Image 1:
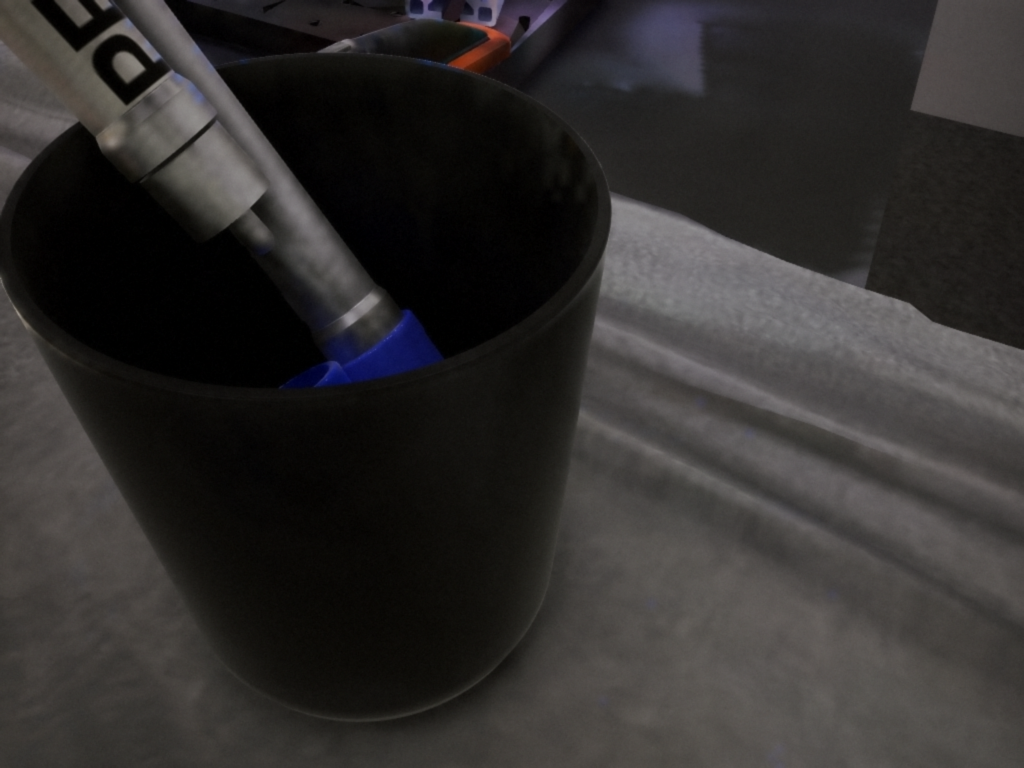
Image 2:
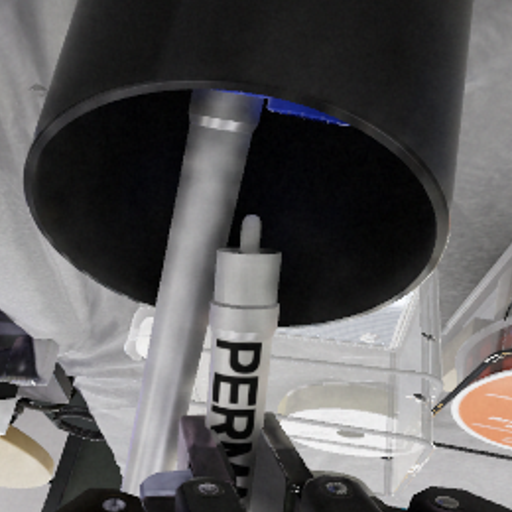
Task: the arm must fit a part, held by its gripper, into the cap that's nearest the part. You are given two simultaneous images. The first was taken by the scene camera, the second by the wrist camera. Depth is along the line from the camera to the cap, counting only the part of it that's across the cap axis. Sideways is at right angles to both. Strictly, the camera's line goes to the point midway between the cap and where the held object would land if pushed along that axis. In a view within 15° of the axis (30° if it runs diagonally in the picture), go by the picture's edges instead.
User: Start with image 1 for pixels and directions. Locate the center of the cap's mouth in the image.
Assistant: (289, 392)

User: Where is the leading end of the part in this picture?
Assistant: (269, 251)

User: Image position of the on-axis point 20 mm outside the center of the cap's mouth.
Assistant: (212, 288)

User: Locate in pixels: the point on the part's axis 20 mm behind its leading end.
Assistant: (168, 140)

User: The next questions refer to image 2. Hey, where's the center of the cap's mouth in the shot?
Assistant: (307, 117)

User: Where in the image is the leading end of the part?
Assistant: (252, 214)

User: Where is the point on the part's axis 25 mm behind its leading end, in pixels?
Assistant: (242, 329)

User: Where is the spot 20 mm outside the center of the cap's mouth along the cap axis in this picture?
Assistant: (279, 214)

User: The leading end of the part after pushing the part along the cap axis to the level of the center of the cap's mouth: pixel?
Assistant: (281, 111)

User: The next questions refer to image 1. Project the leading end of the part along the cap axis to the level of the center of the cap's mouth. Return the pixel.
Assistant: (347, 361)

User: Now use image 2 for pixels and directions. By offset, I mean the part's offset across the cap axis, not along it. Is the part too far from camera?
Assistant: No

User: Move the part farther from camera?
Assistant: Yes

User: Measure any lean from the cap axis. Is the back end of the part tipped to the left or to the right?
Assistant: right

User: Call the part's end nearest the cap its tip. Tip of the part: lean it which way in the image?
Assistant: Right

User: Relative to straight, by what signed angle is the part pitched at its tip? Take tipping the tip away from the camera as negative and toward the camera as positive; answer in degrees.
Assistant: -2.4°

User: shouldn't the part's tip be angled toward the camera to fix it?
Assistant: yes

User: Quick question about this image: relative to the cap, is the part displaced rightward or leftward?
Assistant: It's displaced leftward.
